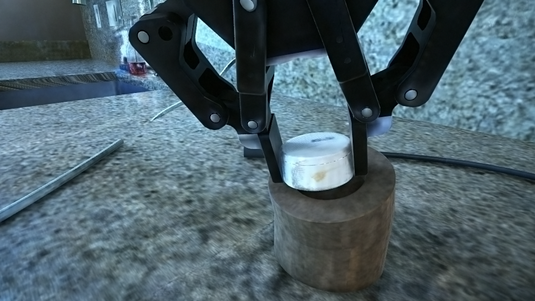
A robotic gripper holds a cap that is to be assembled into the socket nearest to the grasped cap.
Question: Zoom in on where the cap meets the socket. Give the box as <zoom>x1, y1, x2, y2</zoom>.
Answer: <zoom>260, 100, 420, 260</zoom>
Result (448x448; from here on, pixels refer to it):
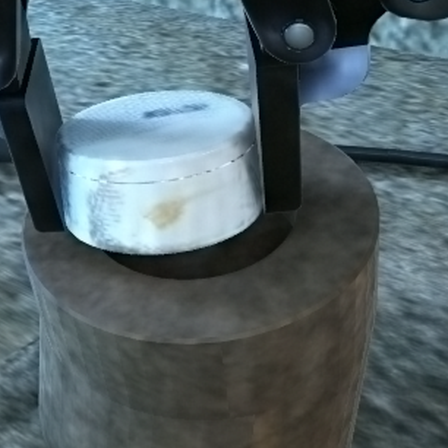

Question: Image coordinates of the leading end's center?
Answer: [162, 206]

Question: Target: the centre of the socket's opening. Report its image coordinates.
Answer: [190, 207]

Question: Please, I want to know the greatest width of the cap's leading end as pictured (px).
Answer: 198

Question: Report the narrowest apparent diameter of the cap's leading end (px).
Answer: 88

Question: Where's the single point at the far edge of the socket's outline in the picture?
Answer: [181, 149]

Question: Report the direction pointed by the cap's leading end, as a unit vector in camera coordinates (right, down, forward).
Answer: [0.17, 0.92, 0.35]

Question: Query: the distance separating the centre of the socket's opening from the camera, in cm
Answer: 18.3 cm

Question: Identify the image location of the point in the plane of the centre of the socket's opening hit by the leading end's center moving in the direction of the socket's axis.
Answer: [164, 223]

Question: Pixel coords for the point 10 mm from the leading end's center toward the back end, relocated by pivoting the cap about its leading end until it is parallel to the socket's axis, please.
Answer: [156, 168]

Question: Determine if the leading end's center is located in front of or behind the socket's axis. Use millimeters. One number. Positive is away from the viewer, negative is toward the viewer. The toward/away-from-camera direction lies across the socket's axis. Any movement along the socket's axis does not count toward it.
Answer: -4.3

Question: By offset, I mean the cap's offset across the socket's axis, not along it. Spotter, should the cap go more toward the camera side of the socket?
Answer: No

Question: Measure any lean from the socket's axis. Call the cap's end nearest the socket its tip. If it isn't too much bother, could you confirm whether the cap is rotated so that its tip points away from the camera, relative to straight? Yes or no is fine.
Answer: No

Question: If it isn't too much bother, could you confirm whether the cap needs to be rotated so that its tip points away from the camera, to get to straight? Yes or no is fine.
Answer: Yes

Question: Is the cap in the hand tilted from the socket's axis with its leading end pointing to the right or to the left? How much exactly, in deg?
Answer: 1° left

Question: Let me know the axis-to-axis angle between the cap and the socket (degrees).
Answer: 13
